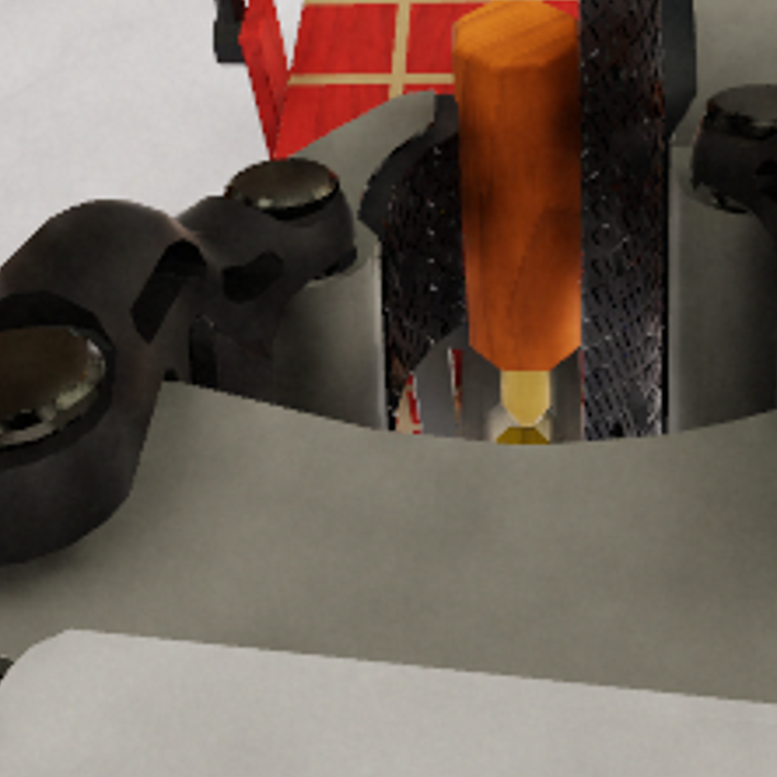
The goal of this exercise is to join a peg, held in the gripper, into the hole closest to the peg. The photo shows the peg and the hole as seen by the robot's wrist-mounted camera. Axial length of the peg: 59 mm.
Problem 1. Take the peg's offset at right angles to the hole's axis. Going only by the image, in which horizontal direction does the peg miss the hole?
Rightward
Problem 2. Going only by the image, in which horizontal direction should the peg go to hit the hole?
Leftward
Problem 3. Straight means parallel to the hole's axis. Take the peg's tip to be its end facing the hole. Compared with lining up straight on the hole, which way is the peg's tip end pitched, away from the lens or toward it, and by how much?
Toward the lens, 12°
